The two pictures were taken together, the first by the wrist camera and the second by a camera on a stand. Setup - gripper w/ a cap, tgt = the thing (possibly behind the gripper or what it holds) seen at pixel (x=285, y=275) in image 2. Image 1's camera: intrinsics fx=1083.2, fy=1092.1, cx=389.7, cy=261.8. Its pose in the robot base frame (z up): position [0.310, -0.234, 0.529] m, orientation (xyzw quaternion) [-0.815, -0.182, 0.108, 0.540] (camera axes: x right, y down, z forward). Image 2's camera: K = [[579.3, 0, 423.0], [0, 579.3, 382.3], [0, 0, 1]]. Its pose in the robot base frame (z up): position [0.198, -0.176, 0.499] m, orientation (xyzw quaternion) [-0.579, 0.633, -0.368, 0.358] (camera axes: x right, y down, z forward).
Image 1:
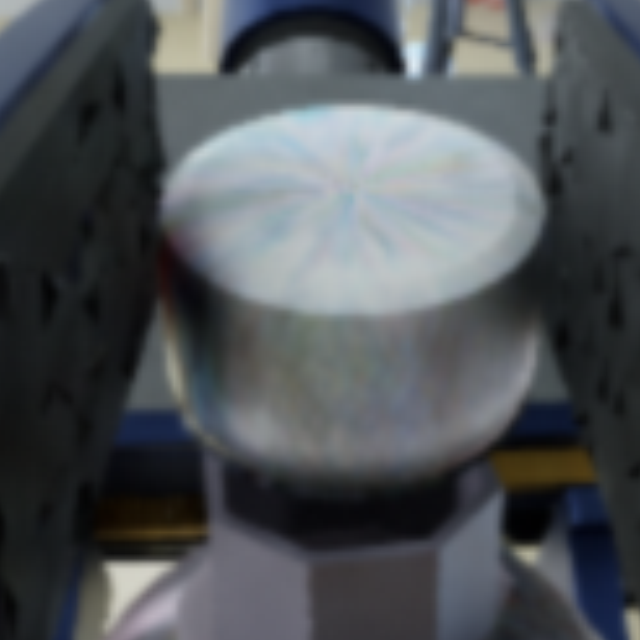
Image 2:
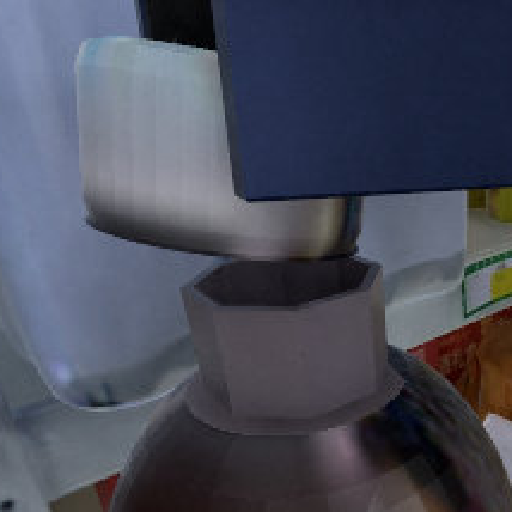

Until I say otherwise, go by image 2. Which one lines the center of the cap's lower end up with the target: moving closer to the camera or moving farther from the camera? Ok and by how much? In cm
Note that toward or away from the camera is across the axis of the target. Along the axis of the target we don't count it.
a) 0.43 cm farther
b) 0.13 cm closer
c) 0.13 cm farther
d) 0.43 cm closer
c
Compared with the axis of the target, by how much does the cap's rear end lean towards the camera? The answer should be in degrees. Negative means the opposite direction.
-3
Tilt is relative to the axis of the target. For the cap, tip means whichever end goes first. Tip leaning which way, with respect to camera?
Toward the camera.
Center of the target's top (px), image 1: [349, 466]
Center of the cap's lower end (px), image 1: [351, 363]
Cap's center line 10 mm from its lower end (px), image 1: [351, 272]
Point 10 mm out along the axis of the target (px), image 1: [349, 363]
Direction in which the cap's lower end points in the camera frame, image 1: [-0.02, 0.81, 0.58]
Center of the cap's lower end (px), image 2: [231, 230]
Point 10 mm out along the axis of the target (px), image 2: [273, 198]
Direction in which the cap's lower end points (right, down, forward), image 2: [-0.16, 0.91, 0.37]
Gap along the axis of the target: 0.68 cm
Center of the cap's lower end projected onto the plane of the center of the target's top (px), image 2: [241, 282]
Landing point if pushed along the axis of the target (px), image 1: [351, 429]
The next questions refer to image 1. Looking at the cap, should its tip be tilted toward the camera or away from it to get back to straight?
toward
